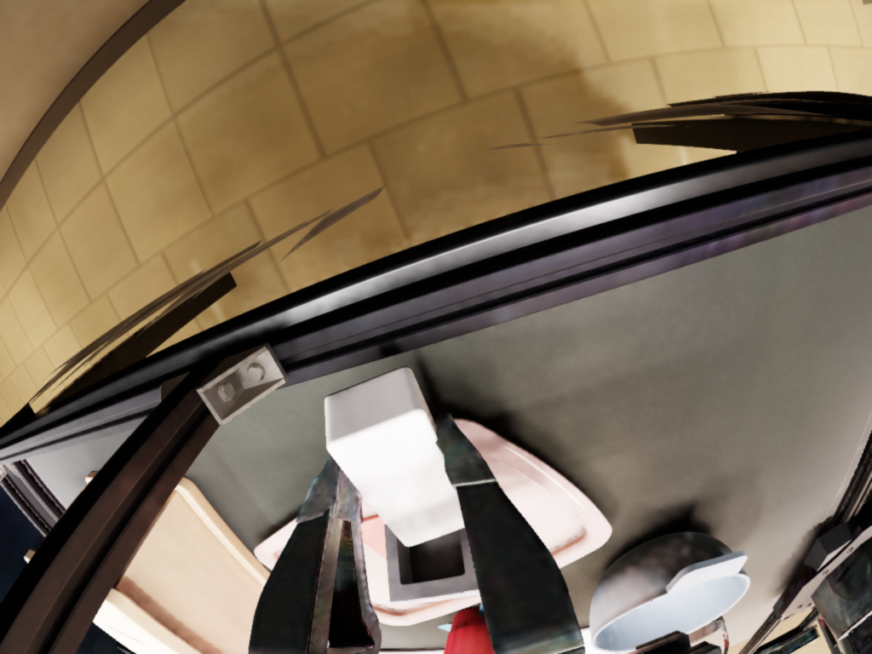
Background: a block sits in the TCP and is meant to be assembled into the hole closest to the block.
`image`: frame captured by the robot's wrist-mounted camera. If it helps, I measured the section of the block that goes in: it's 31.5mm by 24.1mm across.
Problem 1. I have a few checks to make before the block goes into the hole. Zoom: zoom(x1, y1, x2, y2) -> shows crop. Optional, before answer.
zoom(210, 274, 590, 654)
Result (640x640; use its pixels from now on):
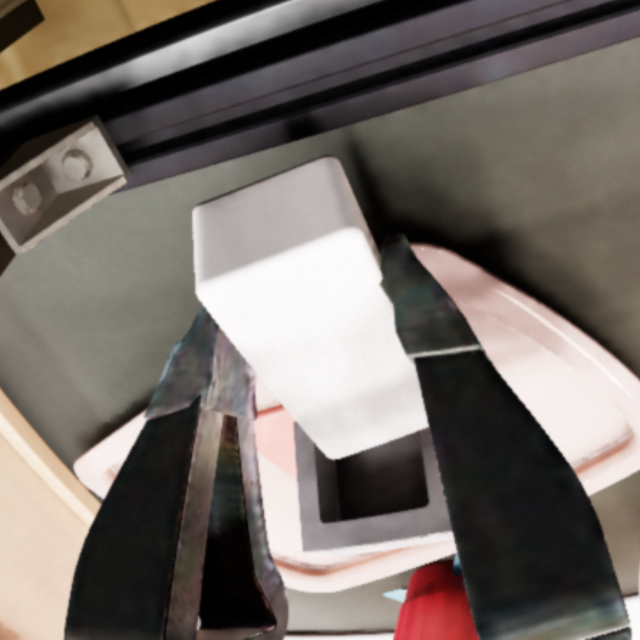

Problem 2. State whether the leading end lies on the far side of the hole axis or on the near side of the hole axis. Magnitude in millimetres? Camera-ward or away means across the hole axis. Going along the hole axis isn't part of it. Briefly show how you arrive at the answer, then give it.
Leading end at (377,404), hole at (368,471)
Gap along the axis ≈ 7.3 mm
Pushed straight in, it lands at (391,410)
Its miss has a component of 2.8 px to the near side
Scale that way ≈ 3.29 px/mm
Offset = 2.8 / 3.29 = 0.9 mm
=> Near side, 0.9 mm

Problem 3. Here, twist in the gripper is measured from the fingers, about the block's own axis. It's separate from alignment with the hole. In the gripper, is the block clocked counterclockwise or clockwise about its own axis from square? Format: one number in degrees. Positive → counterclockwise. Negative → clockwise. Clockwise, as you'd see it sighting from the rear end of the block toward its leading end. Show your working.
Across its leading end, its midline runs from (322,424) to (434,383)
Square in the fingers, that would run from (320,415) to (436,392)
So it's rolled about 10° counterclockwise
=> 10

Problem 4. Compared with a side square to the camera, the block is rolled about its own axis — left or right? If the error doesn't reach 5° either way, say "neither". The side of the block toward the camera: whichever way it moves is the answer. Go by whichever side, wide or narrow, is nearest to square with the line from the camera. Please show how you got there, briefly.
Across its leading end, its midline runs from (322,424) to (434,383)
Square to the camera, that would run from (325,434) to (429,374)
So it's rolled about 12° left
=> Left

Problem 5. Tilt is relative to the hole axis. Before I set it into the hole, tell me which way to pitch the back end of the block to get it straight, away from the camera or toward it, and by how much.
Away from the camera by 6°

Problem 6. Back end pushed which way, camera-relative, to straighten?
Away from the camera.

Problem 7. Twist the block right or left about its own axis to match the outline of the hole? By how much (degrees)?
Left, 14°

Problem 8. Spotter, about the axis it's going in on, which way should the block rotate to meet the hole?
Clockwise

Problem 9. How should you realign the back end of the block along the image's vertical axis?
Tilt it down

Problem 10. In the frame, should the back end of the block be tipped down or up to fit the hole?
down

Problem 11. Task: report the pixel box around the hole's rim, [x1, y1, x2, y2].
[313, 414, 430, 524]

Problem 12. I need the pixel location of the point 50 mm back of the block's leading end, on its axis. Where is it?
(308,290)

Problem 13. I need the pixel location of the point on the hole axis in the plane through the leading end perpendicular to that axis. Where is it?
(353,468)

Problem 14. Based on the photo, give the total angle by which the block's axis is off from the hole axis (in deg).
19°

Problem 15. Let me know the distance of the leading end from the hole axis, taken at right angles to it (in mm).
17.9 mm
